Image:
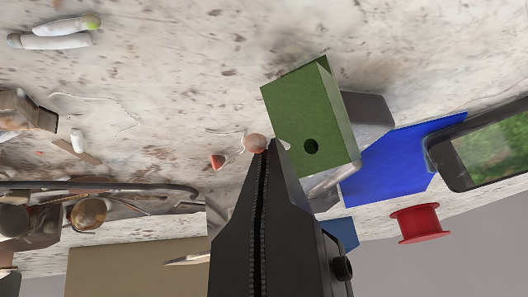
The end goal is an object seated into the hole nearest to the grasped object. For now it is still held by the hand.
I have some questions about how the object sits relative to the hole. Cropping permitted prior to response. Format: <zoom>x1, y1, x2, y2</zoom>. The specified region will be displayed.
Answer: <zoom>240, 100, 340, 200</zoom>
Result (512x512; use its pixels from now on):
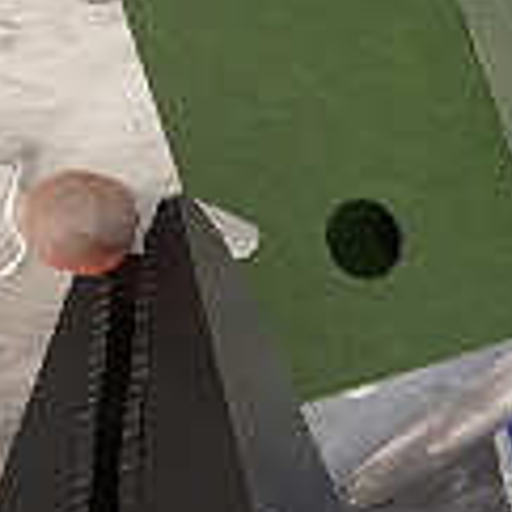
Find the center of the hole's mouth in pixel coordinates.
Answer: [363, 239]
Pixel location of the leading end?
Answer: [242, 242]
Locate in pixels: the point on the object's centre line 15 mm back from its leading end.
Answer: [151, 226]
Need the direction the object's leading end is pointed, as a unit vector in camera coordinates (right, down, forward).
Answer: [0.45, 0.06, 0.89]
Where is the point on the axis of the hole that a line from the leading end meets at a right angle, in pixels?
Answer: [285, 246]
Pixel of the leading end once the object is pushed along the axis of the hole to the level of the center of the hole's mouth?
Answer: [325, 235]
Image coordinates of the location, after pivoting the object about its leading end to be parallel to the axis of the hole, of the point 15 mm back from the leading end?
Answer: [162, 249]
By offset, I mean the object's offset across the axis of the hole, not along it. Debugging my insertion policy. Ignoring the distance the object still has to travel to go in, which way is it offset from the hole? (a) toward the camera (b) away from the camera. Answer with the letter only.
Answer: b
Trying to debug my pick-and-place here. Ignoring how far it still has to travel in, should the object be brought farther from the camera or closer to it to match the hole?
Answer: Closer
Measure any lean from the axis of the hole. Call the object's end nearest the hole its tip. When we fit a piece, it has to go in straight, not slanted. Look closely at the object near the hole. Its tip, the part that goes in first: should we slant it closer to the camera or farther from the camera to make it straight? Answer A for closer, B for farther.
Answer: B
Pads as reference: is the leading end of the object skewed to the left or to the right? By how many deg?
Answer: 1° right
